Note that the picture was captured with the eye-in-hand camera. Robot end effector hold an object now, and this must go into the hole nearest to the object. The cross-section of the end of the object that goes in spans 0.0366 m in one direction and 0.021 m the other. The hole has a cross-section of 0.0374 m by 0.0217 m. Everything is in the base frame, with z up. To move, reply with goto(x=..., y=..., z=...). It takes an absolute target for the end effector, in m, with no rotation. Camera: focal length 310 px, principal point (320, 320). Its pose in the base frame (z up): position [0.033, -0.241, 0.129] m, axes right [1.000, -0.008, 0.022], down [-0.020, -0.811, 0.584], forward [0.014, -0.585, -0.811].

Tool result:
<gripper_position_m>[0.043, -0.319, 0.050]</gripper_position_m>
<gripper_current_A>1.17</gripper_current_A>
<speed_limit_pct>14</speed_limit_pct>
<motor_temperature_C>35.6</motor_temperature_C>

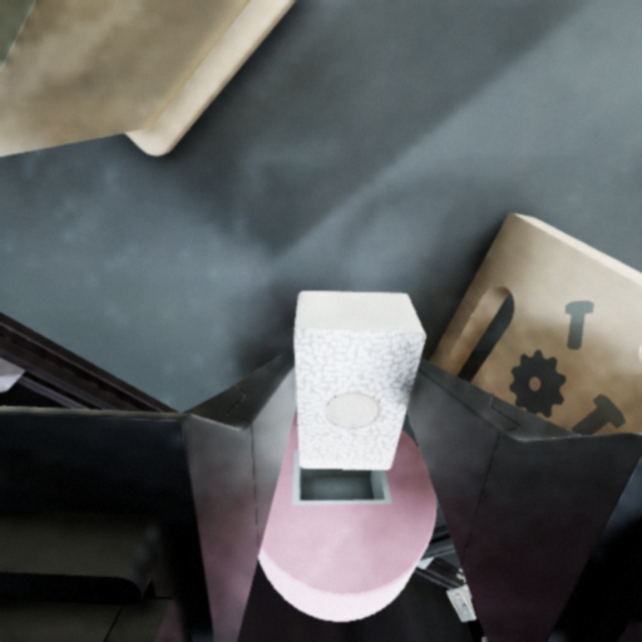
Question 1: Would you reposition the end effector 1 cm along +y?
goto(x=0.043, y=-0.309, z=0.050)
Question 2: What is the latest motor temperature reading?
35.6 C
